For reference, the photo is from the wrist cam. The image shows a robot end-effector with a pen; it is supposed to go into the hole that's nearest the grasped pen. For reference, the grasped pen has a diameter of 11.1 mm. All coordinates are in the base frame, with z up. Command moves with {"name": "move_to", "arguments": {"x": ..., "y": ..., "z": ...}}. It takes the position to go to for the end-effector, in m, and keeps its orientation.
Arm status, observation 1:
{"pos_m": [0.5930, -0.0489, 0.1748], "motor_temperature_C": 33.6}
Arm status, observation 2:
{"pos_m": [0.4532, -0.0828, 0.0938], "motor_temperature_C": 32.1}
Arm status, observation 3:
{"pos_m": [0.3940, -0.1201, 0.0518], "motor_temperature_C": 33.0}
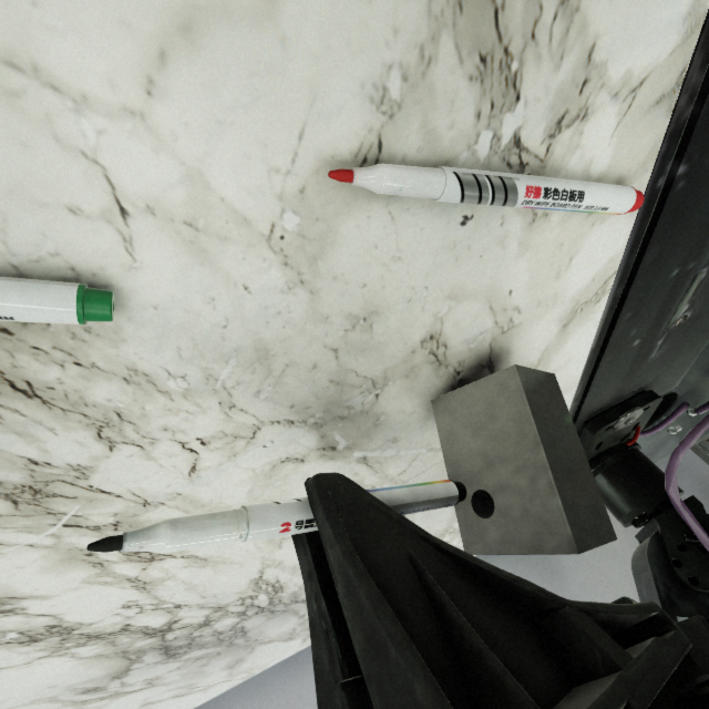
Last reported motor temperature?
33.0 C

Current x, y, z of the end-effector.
[0.3940, -0.1201, 0.0518]

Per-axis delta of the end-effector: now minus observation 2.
[-0.0592, -0.0373, -0.0420]
